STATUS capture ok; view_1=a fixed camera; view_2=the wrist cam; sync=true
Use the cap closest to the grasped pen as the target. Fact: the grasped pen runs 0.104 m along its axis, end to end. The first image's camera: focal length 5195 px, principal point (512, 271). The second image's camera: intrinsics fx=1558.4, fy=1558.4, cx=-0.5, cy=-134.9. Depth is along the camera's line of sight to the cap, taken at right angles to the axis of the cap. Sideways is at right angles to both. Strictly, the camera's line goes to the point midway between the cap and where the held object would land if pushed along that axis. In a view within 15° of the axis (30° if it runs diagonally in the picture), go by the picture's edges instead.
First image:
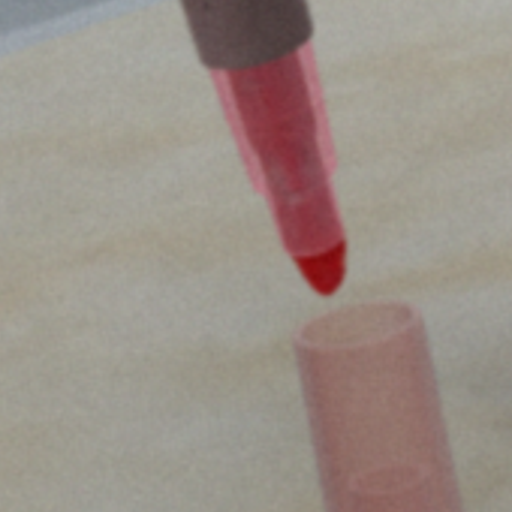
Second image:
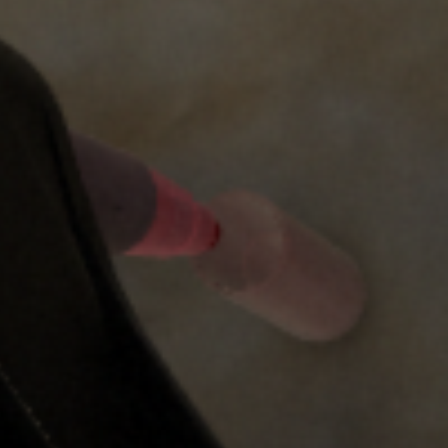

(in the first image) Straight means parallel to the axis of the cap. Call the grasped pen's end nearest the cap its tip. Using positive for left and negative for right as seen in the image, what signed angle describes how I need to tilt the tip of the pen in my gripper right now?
4°

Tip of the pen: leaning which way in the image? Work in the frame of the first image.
Right

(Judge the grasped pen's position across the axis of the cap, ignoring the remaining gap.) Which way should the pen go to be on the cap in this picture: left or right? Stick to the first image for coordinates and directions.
right

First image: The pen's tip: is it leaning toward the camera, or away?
away

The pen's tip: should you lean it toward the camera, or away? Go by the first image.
toward
